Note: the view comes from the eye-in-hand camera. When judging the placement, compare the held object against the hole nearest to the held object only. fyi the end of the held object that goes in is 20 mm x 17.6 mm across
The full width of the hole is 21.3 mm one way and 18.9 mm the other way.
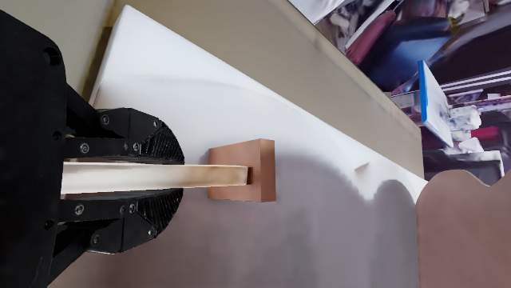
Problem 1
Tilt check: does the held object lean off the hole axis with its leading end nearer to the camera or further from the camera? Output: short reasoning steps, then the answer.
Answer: Leading end at (241, 174)
50 mm back along its center line: (195, 174)
If it were straight, that would be at (197, 174)
The difference has a component of 1.1 px further from the camera
At about 0.58 px/mm, that's 1.1 / 0.58 = 1.9 mm
Its rear end leans asin(1.9 / 50) = 2° that way, so its leading end points nearer to the camera
=> Nearer

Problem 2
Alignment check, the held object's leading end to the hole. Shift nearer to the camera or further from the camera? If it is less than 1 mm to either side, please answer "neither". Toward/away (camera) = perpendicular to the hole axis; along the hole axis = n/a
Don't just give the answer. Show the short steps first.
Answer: Leading end at (241, 174), hole at (245, 175)
Gap along the axis ≈ 3.3 mm
Pushed straight in, it lands at (244, 174)
Its miss has a component of 1.5 px further from the camera
Scale that way ≈ 0.64 px/mm
Offset = 1.5 / 0.64 = 2.3 mm
=> Nearer

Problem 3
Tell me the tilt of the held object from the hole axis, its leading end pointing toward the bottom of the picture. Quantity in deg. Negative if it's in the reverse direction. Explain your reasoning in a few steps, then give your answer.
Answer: Leading end at (241, 174)
50 mm back along its center line: (195, 174)
If it were straight, that would be at (197, 174)
The difference has a component of 0.7 px toward the bottom of the picture
At about 1.17 px/mm, that's 0.7 / 1.17 = 0.6 mm
Its rear end leans asin(0.6 / 50) = 1° that way, so its leading end points toward the top of the picture
=> -1

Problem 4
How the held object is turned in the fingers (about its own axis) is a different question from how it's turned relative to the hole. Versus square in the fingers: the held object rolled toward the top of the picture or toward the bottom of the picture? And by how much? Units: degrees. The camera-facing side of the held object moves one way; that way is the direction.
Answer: 6 deg down

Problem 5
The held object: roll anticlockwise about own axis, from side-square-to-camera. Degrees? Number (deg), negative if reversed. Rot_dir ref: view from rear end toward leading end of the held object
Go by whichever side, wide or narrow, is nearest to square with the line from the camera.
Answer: -6

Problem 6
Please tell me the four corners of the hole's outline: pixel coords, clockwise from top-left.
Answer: (239, 166), (252, 165), (252, 184), (239, 184)

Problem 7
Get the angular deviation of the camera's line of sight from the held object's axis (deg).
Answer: 52
